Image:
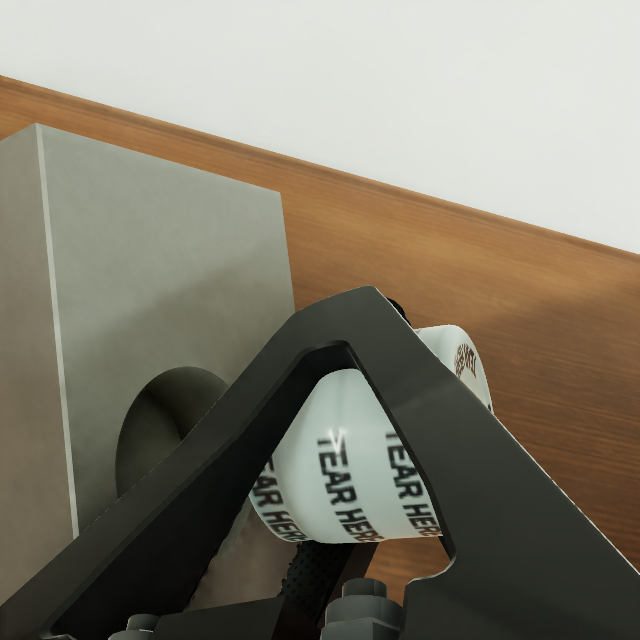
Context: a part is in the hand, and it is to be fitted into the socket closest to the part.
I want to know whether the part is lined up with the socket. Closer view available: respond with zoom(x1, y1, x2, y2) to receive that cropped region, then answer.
zoom(80, 240, 470, 630)
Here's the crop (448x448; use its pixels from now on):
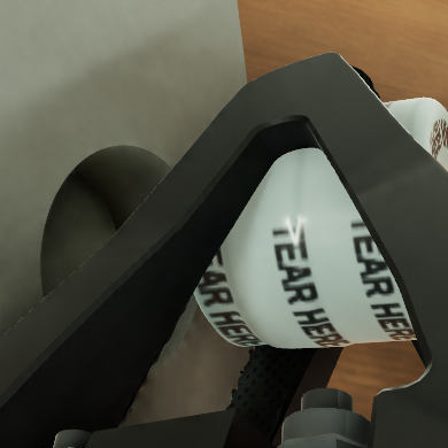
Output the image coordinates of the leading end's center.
[236, 233]
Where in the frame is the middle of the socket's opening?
[131, 258]
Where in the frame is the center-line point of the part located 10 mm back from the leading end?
[297, 227]
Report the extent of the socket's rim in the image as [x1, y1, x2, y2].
[40, 145, 203, 379]
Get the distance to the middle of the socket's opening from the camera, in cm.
12.0 cm
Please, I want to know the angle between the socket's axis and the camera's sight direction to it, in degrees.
46
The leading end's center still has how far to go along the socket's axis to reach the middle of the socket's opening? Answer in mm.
14 mm
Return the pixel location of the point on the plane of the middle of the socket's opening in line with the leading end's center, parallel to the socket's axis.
[162, 239]
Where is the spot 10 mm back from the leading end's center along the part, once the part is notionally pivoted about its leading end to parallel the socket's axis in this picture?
[293, 229]
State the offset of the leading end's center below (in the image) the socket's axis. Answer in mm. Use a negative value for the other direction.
-3
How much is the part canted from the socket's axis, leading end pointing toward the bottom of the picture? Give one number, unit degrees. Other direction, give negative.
1
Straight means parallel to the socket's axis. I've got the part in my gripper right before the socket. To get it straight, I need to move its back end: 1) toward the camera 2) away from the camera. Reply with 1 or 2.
1
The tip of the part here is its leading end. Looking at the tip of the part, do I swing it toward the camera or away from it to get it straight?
Away
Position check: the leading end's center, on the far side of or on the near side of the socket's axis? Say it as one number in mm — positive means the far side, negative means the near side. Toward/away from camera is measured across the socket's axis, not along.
7
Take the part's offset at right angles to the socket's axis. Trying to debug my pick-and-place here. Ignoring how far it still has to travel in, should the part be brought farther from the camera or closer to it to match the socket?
Closer
